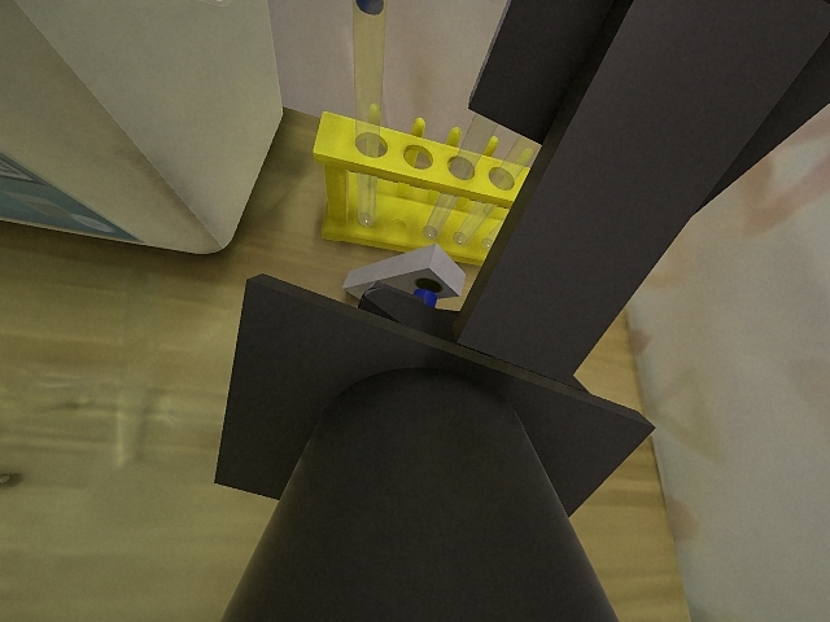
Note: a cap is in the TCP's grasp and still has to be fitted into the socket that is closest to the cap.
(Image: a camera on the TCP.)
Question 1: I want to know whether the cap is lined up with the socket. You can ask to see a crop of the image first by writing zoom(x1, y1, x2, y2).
zoom(370, 220, 500, 350)
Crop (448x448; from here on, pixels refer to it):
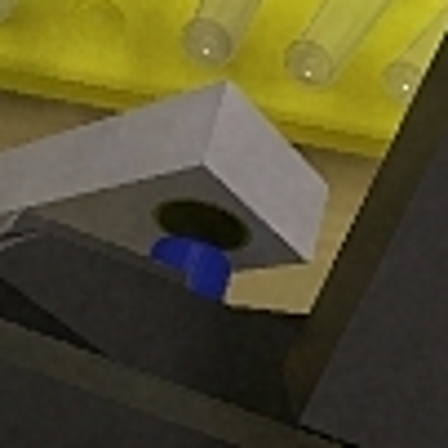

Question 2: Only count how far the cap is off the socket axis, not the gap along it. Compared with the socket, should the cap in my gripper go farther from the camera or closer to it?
It should go closer to the camera.

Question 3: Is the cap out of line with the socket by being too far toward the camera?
No
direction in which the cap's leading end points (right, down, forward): [0.27, -0.92, 0.28]
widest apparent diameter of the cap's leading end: 85 px
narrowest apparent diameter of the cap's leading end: 30 px
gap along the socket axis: 0.4 cm

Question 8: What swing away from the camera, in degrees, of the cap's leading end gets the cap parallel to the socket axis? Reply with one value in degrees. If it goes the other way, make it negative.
5

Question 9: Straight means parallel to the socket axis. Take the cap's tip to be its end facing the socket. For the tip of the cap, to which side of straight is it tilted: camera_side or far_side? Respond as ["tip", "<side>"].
["tip", "camera_side"]
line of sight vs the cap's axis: 69°
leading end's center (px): (192, 255)
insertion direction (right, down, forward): [0.27, -0.89, 0.37]
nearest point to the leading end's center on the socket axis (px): (196, 245)
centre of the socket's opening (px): (201, 226)
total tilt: 5°
